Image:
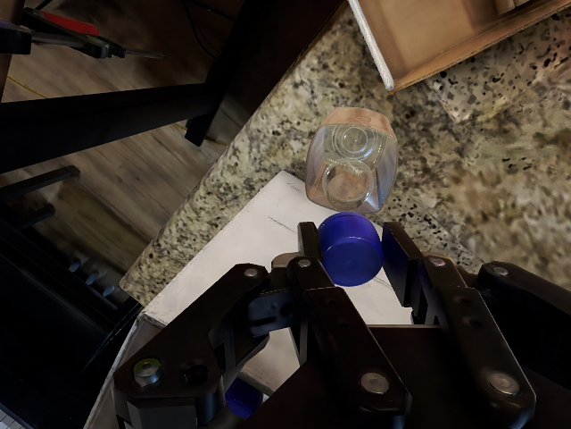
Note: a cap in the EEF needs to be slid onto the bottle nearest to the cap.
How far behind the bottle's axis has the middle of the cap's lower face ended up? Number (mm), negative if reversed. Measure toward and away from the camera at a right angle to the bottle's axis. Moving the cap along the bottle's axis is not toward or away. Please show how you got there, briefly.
Leading end at (344, 236), bottle at (346, 192)
Gap along the axis ≈ 37.0 mm
Pushed straight on, it lands at (348, 210)
Its miss has a component of 17.2 px away from the viewer
Scale that way ≈ 1.62 px/mm
Offset = 17.2 / 1.62 = 10.6 mm
So: +10.6
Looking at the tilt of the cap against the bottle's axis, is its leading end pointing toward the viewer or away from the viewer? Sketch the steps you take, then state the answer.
Leading end at (344, 236)
20 mm back along its center line: (351, 262)
If it were straight, that would be at (342, 255)
The difference has a component of 5.9 px away from the viewer
At about 1.98 px/mm, that's 5.9 / 1.98 = 3.0 mm
Its rear end leans asin(3.0 / 20) = 9° that way, so its leading end points toward the viewer
So: Toward
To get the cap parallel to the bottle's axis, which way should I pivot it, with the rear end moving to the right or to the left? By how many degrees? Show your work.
Leading end at (344, 236)
20 mm back along its center line: (351, 262)
If it were straight, that would be at (342, 255)
The difference has a component of 9.5 px to the right
At about 2.27 px/mm, that's 9.5 / 2.27 = 4.2 mm
Its rear end leans asin(4.2 / 20) = 12° that way, so its leading end points to the left
So: Left, 12 deg
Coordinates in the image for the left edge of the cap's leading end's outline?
(314, 235)
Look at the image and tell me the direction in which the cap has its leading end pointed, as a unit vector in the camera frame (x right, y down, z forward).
[0.00, -0.52, 0.86]
